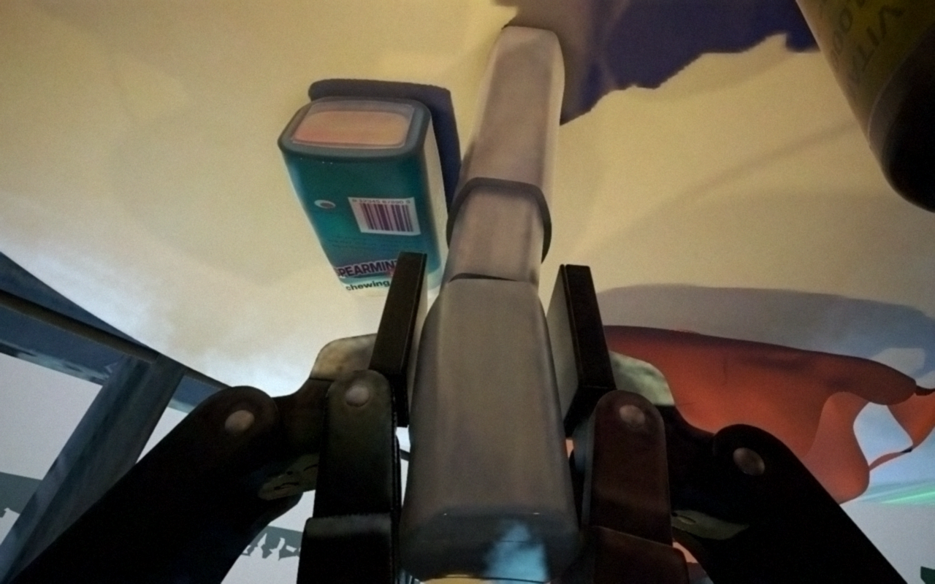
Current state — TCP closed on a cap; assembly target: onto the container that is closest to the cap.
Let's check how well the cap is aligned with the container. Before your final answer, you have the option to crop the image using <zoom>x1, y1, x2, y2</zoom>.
<zoom>130, 74, 640, 584</zoom>
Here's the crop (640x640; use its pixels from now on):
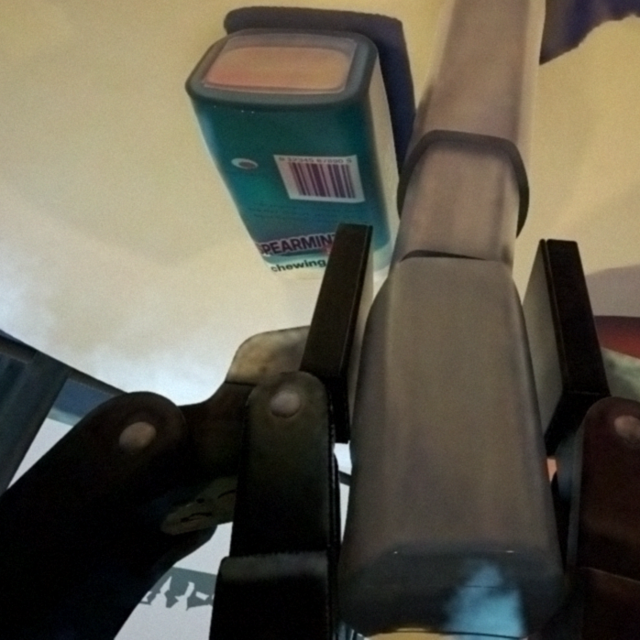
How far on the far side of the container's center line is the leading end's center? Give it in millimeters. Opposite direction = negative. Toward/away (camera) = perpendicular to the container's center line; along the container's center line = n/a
-2.0
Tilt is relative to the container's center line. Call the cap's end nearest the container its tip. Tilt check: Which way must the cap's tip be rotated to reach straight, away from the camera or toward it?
The tip must be rotated 13.5° toward the camera.
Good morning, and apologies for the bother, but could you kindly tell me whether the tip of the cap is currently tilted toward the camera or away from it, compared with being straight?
Away
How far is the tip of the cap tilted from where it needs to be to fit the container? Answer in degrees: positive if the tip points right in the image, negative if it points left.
-8.0°
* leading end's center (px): (442, 346)
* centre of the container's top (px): (445, 312)
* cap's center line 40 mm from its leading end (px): (447, 587)
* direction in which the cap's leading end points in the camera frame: [0.01, -0.70, 0.71]
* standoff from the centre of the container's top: 8.4 mm
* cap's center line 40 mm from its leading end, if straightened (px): (403, 593)
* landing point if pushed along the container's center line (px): (448, 307)
